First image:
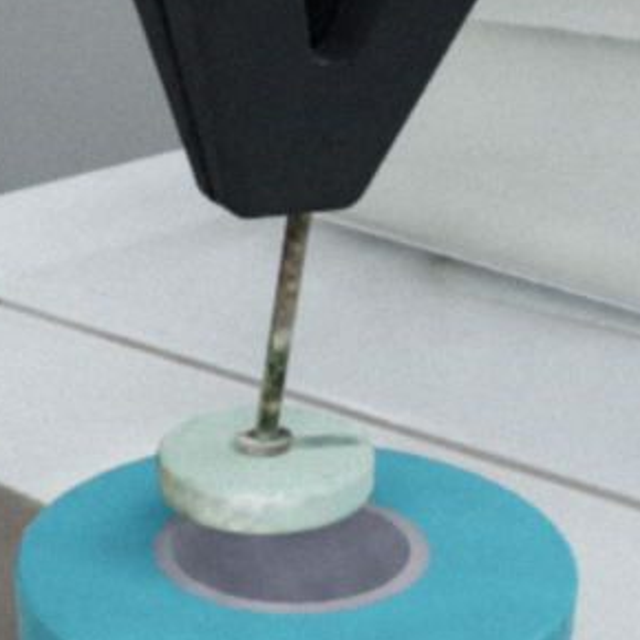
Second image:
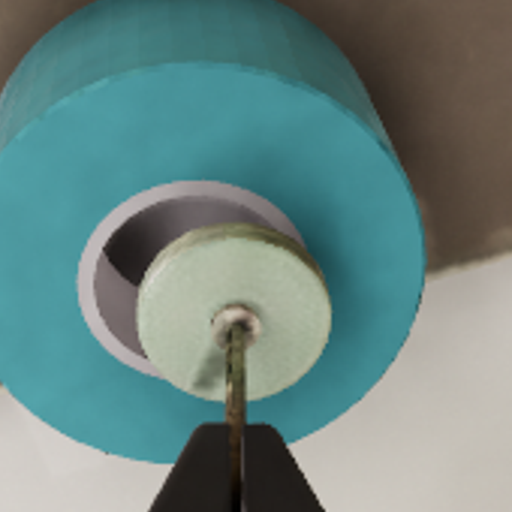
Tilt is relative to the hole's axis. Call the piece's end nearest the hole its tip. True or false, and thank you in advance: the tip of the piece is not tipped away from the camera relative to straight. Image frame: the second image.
False
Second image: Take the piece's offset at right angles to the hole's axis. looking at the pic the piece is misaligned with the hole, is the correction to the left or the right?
to the left
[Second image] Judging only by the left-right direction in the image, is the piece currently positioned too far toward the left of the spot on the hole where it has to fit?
No
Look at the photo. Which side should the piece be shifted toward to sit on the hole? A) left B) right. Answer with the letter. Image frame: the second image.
A
